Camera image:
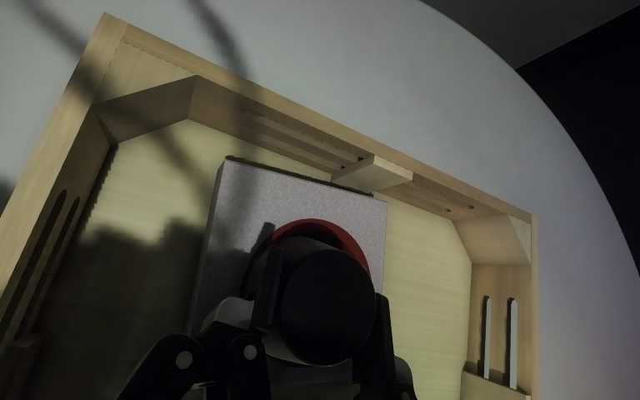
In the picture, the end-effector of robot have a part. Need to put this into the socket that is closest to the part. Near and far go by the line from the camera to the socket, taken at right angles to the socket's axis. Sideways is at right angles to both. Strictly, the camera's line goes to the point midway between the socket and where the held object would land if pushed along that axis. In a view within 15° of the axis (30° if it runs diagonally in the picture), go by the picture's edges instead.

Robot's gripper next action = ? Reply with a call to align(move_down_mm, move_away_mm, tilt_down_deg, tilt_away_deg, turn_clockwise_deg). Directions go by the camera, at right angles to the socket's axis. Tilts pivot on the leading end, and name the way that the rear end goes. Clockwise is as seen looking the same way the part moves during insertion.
align(-4.9, 9.8, 0, 1, 0)
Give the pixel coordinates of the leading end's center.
[297, 295]
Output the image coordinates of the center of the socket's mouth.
[313, 289]
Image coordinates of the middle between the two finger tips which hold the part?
[323, 274]
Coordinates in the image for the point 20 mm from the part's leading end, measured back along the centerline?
[313, 300]
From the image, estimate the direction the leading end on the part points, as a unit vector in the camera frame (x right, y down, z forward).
[-0.45, 0.15, 0.88]
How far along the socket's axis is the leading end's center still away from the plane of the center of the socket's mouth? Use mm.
2 mm
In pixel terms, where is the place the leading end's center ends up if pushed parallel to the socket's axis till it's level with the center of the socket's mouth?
[295, 294]
